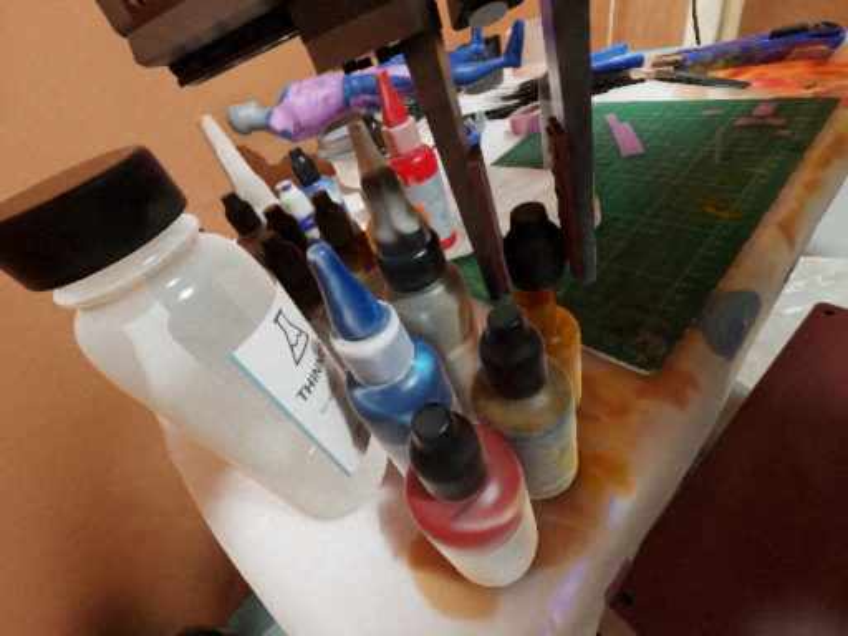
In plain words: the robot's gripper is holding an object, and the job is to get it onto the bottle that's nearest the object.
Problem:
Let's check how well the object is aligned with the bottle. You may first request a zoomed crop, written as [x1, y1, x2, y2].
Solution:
[470, 160, 640, 330]
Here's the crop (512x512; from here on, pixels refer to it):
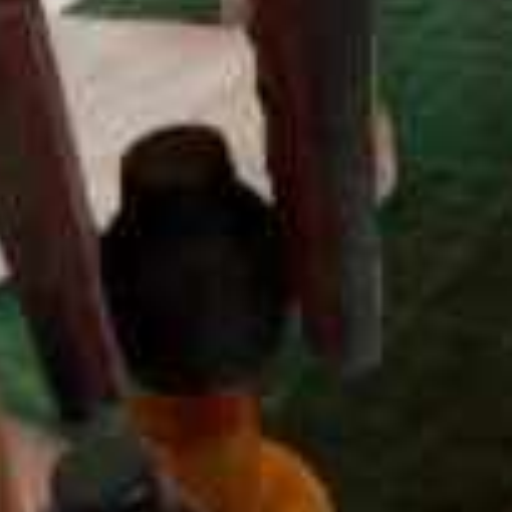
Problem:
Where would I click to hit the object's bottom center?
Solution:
[202, 338]
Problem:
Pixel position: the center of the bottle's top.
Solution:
[192, 407]
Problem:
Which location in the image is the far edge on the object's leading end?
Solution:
[195, 284]
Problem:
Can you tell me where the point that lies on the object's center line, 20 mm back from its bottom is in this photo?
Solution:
[176, 191]
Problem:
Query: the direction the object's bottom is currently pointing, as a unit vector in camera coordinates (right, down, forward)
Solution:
[0.34, 0.66, 0.67]
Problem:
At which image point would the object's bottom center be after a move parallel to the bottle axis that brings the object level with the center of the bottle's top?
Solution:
[210, 412]
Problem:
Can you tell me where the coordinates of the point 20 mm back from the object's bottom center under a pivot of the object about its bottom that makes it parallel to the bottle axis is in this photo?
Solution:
[185, 185]
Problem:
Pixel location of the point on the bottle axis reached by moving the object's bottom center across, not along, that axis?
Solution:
[182, 334]
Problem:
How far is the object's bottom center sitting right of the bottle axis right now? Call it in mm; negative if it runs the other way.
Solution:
2.0
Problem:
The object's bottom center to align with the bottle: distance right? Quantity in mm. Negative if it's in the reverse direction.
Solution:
-2.0
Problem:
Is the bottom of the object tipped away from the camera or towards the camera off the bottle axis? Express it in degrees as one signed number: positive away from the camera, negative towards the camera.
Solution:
2
